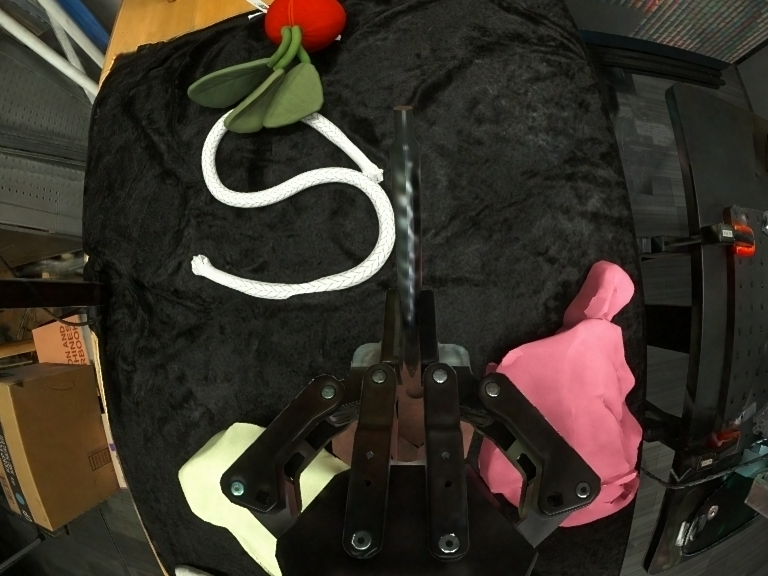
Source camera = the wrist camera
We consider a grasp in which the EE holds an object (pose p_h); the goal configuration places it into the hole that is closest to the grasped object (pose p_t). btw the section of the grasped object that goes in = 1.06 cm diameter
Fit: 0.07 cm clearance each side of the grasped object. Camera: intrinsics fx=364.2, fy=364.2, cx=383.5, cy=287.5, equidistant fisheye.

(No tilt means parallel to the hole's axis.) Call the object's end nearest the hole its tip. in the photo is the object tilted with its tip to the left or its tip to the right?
right
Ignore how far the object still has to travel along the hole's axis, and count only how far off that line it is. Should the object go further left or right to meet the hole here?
right
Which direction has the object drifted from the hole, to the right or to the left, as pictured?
It has drifted to the left.
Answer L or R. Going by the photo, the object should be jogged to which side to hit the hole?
R
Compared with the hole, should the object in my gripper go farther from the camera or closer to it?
It should go farther from the camera.
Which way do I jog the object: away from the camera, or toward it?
away
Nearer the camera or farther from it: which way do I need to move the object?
Farther from it.
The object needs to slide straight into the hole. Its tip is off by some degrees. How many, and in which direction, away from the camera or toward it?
21 degrees, away from the camera.
